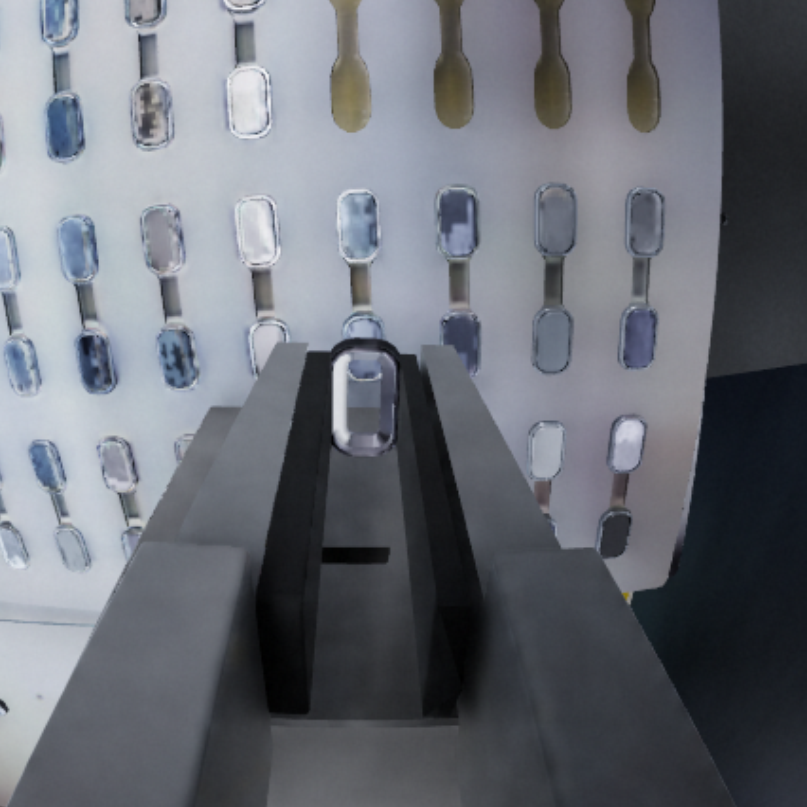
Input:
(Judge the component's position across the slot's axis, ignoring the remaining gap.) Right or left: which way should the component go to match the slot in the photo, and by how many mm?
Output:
Left, 1.6 mm
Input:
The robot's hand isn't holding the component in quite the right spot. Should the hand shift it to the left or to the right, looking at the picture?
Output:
It should shift it to the left.
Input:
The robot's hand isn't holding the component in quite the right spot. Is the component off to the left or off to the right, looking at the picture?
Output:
It's off to the right.
